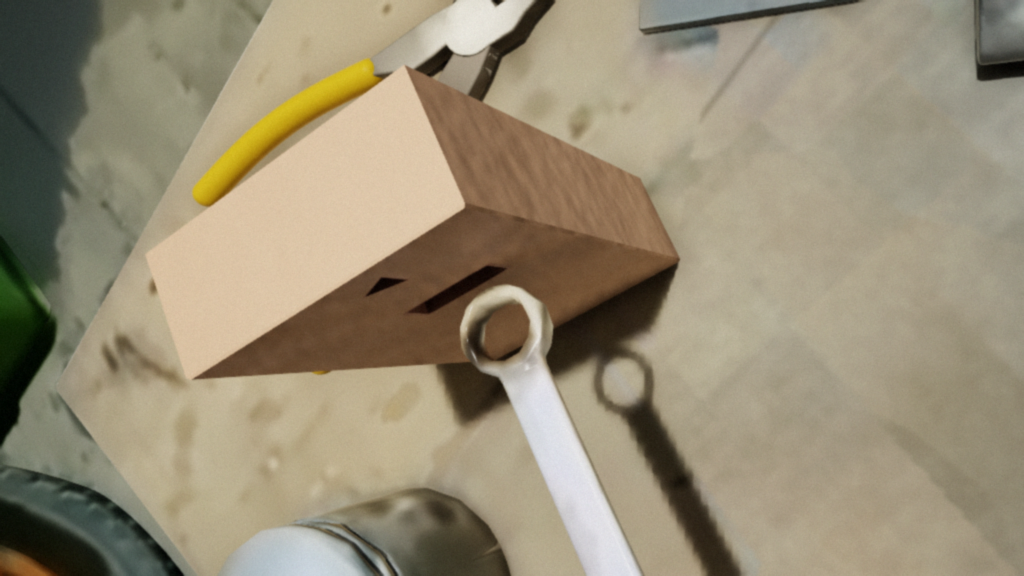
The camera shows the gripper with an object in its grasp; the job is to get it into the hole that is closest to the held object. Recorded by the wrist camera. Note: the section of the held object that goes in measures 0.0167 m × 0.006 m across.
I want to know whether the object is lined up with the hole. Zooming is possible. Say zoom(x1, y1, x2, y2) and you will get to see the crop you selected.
zoom(220, 56, 740, 576)
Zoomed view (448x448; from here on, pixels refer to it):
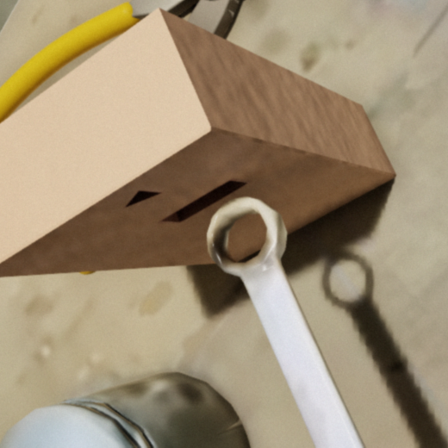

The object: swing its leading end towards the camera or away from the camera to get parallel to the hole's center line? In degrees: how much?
9° towards

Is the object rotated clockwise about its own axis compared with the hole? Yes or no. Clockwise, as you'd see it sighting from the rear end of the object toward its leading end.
Yes

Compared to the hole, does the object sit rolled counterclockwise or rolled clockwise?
Clockwise

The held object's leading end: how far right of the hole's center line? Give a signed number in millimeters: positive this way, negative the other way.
5.4

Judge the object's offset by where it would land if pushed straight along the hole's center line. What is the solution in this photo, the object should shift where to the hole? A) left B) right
A
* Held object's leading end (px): (232, 204)
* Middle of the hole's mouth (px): (204, 202)
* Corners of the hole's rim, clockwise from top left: (159, 221), (229, 180), (248, 182), (180, 222)
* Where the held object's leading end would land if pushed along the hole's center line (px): (225, 190)
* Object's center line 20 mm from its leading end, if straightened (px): (269, 289)
